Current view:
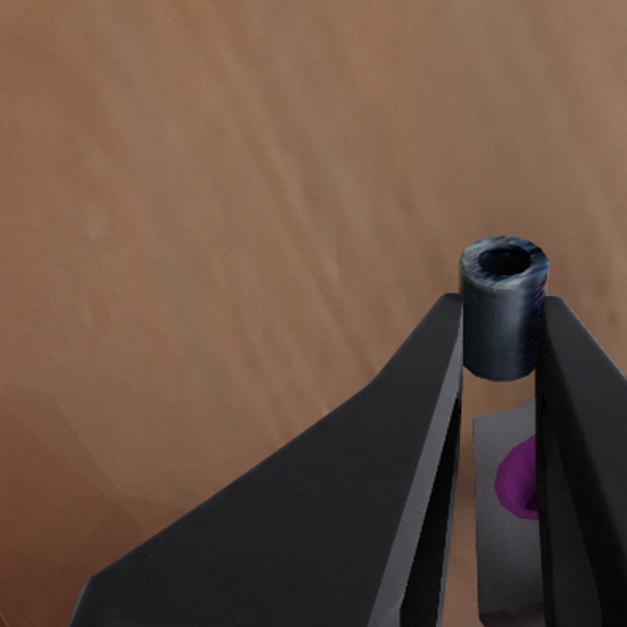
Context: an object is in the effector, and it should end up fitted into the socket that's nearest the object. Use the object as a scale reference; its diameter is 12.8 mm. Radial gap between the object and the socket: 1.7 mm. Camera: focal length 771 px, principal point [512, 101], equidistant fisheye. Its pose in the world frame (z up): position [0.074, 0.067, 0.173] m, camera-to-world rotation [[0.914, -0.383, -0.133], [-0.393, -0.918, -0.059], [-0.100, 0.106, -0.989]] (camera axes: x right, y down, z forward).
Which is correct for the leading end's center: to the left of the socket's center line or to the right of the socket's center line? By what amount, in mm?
Left, 0.2 mm
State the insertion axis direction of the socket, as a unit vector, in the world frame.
[-0.13, -0.94, -0.30]
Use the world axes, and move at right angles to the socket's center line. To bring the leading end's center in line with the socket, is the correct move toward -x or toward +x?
+x
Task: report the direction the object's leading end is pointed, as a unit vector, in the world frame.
[-0.44, -0.84, -0.31]
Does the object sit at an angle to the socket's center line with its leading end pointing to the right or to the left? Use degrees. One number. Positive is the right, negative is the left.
-17.8
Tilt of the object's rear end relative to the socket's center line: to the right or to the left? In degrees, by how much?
Right, 17.8°
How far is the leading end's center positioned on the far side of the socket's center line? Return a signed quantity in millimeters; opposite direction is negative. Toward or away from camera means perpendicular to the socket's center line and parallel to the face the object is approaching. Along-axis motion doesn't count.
6.6
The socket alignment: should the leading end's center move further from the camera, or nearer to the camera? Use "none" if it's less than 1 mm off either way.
Nearer
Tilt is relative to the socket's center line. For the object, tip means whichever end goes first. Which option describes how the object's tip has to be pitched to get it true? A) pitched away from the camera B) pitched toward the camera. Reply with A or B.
B
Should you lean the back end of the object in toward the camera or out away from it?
away
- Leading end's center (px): [500, 355]
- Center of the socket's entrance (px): [551, 473]
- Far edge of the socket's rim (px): [537, 441]
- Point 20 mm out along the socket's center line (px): [517, 393]
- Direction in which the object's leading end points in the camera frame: [-0.04, 0.91, 0.41]
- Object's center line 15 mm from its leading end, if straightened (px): [469, 280]
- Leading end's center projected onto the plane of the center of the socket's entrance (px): [539, 448]
